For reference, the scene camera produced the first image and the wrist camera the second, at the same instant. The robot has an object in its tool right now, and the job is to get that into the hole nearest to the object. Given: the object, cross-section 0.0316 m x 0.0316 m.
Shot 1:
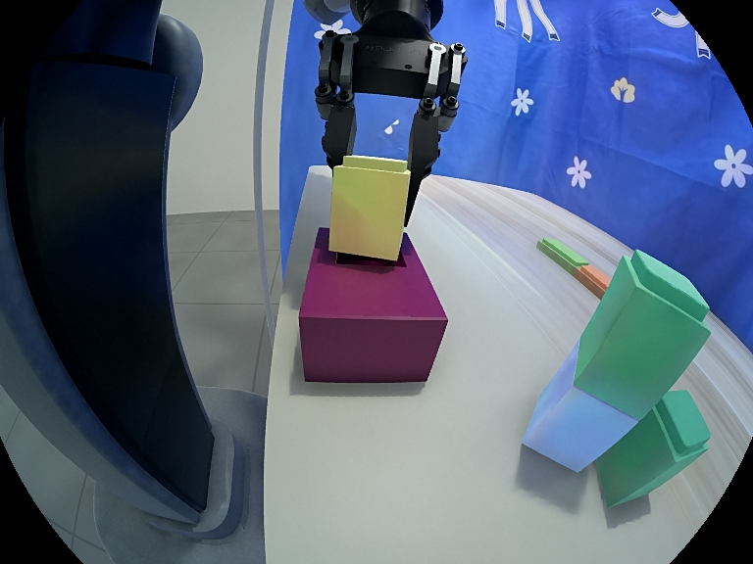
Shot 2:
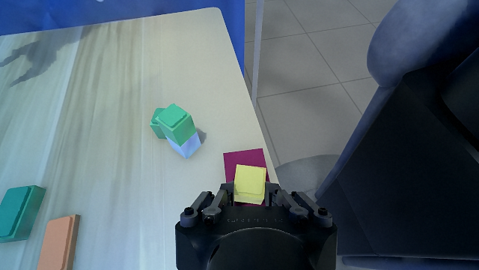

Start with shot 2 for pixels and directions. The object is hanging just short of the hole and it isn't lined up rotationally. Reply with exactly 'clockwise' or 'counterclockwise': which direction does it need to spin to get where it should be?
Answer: counterclockwise

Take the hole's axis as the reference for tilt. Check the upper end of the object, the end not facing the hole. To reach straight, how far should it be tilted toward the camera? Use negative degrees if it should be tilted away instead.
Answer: -5°

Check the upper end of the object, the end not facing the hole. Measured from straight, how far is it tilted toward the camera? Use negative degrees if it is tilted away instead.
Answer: 5°

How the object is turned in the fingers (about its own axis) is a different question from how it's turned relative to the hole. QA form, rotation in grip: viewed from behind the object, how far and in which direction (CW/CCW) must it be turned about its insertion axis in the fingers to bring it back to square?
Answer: 7° CCW

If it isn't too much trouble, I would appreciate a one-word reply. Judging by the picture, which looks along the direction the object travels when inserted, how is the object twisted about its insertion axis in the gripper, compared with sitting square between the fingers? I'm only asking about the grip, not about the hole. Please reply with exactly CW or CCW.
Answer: CW

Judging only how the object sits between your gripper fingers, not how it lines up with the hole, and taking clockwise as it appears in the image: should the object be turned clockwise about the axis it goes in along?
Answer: No
